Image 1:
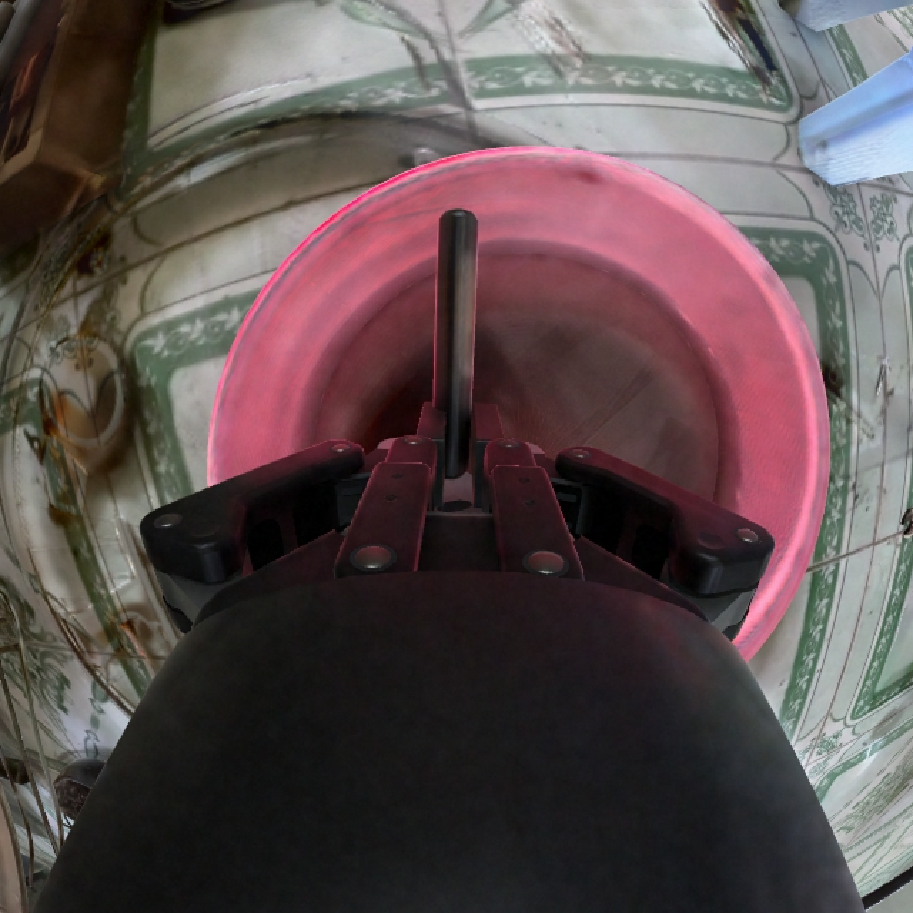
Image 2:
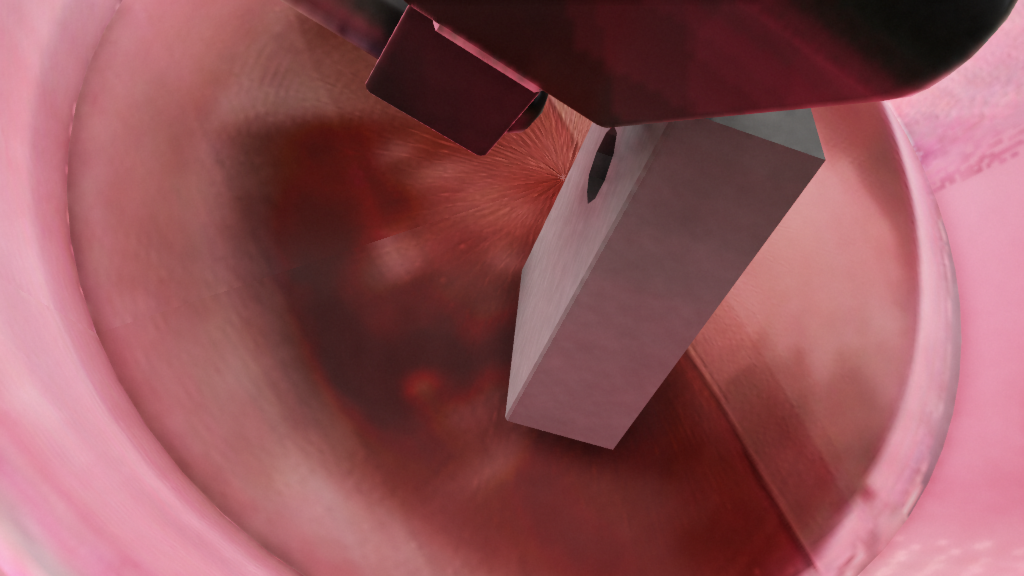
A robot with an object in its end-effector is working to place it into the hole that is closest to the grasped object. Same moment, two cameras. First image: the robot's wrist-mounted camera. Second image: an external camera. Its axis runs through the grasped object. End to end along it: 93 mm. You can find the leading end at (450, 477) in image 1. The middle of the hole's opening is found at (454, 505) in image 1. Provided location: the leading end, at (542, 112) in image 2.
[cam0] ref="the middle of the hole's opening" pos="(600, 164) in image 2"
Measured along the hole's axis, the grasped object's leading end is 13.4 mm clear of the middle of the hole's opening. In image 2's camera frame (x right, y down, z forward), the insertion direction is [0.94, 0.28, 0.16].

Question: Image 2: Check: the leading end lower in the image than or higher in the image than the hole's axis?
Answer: higher

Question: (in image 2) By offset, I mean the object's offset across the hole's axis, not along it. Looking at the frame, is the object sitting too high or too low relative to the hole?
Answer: Too high

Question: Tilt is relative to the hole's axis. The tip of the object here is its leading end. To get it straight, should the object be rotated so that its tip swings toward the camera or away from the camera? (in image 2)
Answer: Toward the camera

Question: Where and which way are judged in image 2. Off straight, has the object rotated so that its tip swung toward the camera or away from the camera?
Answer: Away from the camera

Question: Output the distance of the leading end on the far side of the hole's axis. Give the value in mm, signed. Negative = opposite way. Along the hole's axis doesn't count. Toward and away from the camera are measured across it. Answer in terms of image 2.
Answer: -6

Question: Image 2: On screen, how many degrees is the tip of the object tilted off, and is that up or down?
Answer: 12.7°, down
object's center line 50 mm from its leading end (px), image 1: (454, 339)
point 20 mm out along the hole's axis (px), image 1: (448, 455)
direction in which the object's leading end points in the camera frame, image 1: [-0.03, 0.92, 0.39]
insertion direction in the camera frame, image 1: [0.10, 0.97, 0.21]
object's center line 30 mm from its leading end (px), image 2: (380, 11)
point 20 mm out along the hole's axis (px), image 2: (491, 128)
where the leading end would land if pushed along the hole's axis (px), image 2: (618, 137)
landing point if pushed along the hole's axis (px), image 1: (453, 512)
